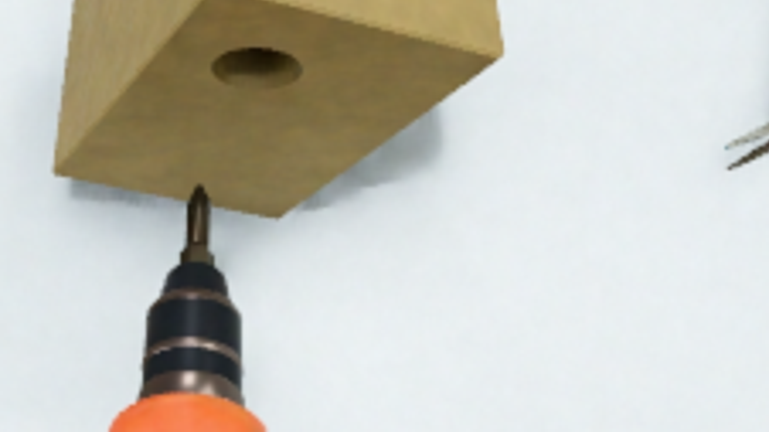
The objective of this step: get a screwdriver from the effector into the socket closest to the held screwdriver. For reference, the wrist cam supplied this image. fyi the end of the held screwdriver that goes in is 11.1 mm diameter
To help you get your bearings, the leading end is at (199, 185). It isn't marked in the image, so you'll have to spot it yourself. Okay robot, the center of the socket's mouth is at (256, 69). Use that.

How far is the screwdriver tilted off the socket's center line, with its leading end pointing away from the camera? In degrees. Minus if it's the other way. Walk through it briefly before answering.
If it were straight, the screwdriver would be seen about 69° from end-on
It's seen about 53° from end-on
Its back end leans 69 - 53 = 16° nearer to the camera, so its leading end points further from the camera
So: 16
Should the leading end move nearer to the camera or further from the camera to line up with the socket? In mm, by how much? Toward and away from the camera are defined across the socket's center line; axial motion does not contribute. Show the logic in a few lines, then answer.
Leading end at (199, 185), socket at (256, 69)
Gap along the axis ≈ 13.2 mm
Pushed straight in, it lands at (203, 90)
Its miss has a component of 22.9 px further from the camera
Scale that way ≈ 3.44 px/mm
Offset = 22.9 / 3.44 = 6.7 mm
So: 6.7 mm nearer
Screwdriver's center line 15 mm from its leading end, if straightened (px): (195, 308)
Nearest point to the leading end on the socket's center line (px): (256, 167)
